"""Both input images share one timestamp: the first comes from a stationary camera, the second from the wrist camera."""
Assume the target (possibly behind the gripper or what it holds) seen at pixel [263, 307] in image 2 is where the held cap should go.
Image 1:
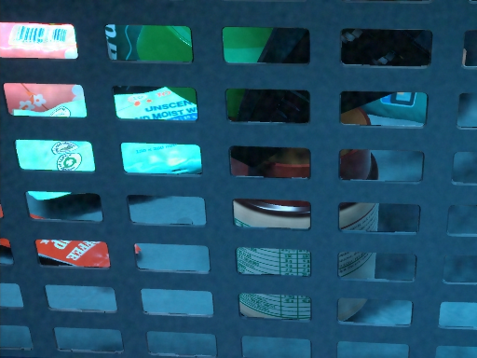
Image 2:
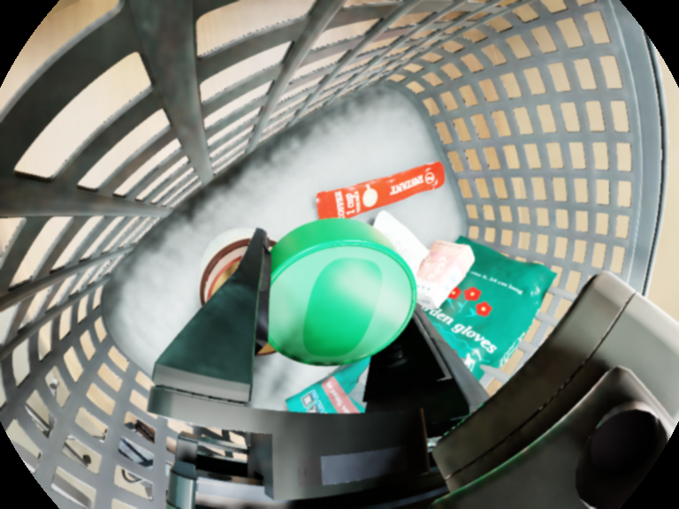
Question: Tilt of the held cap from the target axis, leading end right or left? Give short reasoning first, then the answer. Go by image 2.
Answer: Leading end at (332, 286)
20 mm back along its center line: (340, 314)
If it were straight, that would be at (355, 301)
The difference has a component of 12.7 px left
At about 2.23 px/mm, that's 12.7 / 2.23 = 5.7 mm
Its rear end leans asin(5.7 / 20) = 17° that way, so its leading end points right
=> Right

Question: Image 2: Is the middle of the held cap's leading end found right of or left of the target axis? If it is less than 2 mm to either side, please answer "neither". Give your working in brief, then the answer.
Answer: Leading end at (332, 286), target at (263, 307)
Gap along the axis ≈ 21.9 mm
Pushed straight on, it lands at (313, 274)
Its miss has a component of 53.1 px right
Scale that way ≈ 1.84 px/mm
Offset = 53.1 / 1.84 = 28.9 mm
=> Right

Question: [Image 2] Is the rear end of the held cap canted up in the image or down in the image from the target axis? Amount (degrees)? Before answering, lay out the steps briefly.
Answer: Leading end at (332, 286)
20 mm back along its center line: (340, 314)
If it were straight, that would be at (355, 301)
The difference has a component of 11.7 px down in the image
At about 2.26 px/mm, that's 11.7 / 2.26 = 5.2 mm
Its rear end leans asin(5.2 / 20) = 15° that way, so its leading end points up in the image
=> 15° down

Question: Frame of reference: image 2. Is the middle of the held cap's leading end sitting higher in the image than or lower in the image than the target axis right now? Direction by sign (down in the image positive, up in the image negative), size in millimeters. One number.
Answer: -13.8
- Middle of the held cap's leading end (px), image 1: (217, 69)
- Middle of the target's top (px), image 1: (297, 126)
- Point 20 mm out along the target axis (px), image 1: (296, 82)
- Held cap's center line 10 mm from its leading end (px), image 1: (226, 48)
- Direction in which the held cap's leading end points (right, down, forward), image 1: [-0.35, 0.78, 0.52]
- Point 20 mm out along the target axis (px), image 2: (273, 324)
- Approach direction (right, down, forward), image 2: [-0.48, -0.20, 0.86]
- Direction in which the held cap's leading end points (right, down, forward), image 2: [-0.19, -0.47, 0.86]
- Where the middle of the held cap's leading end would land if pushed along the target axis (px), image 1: (219, 117)

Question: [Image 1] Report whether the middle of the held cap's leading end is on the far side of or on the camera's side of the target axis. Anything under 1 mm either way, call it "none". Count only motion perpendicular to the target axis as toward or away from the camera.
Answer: Far side

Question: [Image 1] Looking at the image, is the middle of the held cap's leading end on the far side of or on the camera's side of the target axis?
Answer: Far side
